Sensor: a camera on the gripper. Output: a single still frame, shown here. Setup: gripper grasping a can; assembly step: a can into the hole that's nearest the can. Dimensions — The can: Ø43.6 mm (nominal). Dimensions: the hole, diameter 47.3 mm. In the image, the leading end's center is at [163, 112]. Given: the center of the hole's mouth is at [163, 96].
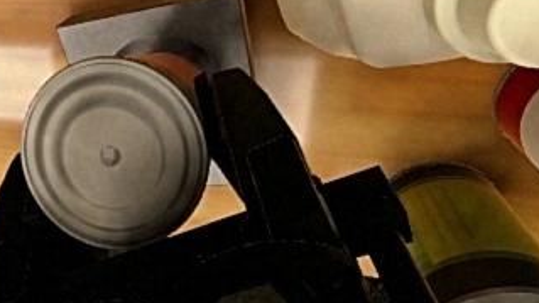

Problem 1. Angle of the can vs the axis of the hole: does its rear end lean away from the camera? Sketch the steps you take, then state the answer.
Leading end at [163, 112]
50 mm back along its center line: [122, 145]
If it were straight, that would be at [126, 203]
The difference has a component of 45.5 px toward the camera
At about 3.18 px/mm, that's 45.5 / 3.18 = 14.3 mm
Its rear end leans asin(14.3 / 50) = 17° that way, so its leading end points away from the camera
Answer: No
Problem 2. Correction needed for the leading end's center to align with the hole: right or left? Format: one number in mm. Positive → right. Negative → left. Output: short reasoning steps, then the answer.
Leading end at [163, 112], hole at [163, 96]
Gap along the axis ≈ 9.5 mm
Pushed straight in, it lands at [167, 101]
Its miss has a component of 5.7 px right
Scale that way ≈ 2.69 px/mm
Offset = 5.7 / 2.69 = 2.1 mm
Answer: -2.1
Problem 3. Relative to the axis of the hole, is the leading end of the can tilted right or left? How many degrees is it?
Right, 7°
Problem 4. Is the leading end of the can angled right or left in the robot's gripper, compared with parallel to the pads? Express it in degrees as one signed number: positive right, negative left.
-1
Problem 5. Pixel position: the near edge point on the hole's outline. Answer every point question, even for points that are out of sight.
[187, 39]
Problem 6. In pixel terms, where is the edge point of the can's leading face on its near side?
[189, 56]
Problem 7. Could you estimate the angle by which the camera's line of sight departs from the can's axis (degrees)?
14°
